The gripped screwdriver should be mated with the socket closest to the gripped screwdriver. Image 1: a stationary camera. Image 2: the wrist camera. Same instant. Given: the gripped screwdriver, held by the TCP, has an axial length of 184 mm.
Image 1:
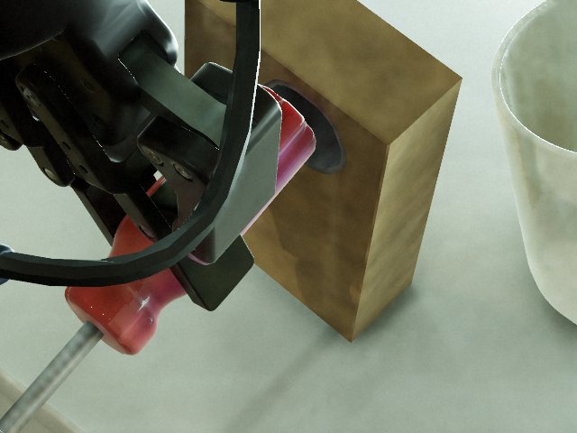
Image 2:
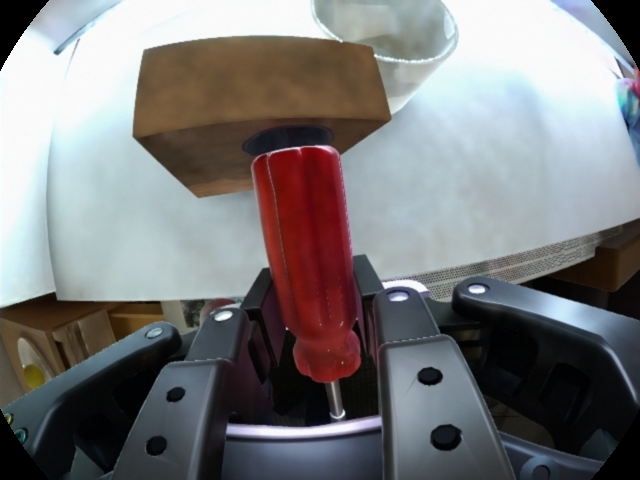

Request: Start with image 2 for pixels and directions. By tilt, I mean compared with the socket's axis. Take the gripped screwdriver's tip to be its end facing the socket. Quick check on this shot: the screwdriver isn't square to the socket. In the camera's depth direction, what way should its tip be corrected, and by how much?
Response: Away from the camera, 11°
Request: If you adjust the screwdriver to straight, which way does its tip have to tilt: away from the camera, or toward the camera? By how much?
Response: Away from the camera, 11 degrees
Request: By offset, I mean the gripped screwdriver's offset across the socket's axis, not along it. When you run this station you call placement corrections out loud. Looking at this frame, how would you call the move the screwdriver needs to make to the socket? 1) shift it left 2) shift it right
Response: 1
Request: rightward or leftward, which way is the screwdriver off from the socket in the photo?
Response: rightward
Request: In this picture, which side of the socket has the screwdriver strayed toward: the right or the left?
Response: It has strayed toward the right.
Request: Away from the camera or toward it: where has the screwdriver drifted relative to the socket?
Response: Toward it
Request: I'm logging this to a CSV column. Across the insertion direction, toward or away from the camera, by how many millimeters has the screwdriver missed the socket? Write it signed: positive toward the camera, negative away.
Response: 14.2
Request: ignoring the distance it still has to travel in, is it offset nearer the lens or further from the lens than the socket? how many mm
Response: nearer the lens, 14.2 mm
